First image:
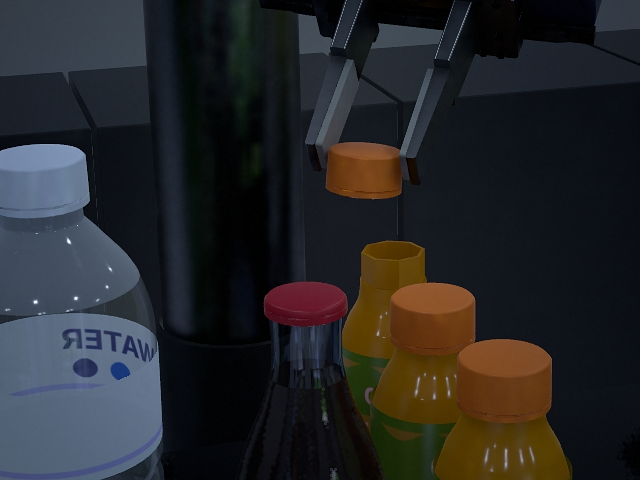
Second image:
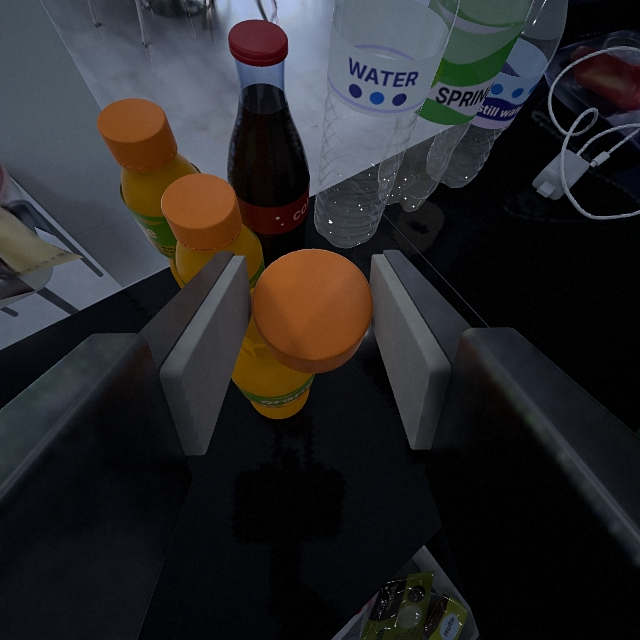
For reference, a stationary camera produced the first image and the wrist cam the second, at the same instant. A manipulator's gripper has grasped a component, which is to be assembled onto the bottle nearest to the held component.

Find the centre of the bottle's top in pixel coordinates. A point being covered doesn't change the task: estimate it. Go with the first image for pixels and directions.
(393, 250)

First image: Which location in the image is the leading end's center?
(363, 190)

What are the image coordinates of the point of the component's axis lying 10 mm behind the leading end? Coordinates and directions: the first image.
(365, 167)

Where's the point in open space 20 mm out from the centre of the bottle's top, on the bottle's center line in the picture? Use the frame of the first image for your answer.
(392, 205)

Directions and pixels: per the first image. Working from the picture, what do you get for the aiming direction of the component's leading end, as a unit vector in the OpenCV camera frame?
[-0.06, 0.96, 0.27]

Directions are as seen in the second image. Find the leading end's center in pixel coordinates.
(312, 321)

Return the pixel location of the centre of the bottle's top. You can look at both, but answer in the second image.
(266, 316)

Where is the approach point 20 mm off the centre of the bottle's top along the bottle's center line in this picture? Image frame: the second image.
(262, 291)

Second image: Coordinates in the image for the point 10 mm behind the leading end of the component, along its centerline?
(312, 310)

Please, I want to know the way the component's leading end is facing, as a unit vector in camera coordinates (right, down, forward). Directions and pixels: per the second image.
[-0.02, 0.32, 0.95]

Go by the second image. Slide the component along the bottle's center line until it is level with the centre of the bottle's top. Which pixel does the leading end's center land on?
(309, 344)

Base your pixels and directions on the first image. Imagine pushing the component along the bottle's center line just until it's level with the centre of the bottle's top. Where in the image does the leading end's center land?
(364, 239)

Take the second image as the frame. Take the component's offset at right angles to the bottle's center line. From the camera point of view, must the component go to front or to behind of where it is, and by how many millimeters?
To behind, 12.0 mm

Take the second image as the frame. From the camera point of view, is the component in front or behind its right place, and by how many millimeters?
In front, 12.0 mm

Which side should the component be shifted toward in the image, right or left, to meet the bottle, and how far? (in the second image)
Left, 15.8 mm

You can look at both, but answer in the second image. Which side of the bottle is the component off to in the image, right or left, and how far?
Right, 15.8 mm

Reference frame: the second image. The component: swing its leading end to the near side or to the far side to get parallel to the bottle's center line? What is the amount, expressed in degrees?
near side, 4°

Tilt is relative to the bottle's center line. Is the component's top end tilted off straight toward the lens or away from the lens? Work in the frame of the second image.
Toward the lens, 4 degrees.

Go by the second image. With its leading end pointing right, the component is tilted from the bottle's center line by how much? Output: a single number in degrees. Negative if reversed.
+4
